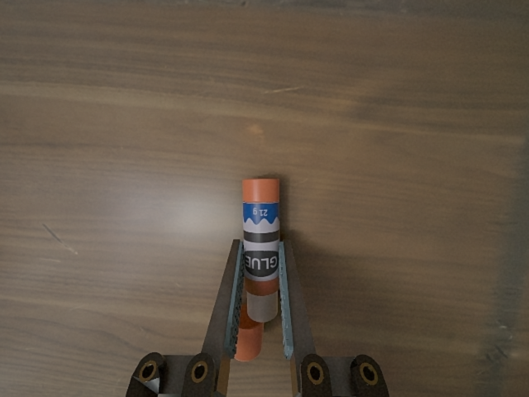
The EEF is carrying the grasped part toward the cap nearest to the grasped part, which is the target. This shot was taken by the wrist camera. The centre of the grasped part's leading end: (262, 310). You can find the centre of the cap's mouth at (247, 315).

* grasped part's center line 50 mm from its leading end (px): (261, 246)
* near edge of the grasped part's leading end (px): (262, 322)
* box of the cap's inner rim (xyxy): [232, 305, 262, 327]
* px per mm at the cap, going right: 1.3
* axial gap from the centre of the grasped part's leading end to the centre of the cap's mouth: 6 mm
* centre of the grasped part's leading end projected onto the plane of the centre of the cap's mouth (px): (261, 317)
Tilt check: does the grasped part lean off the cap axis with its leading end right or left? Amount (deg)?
right, 5°
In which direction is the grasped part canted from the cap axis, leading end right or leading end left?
right
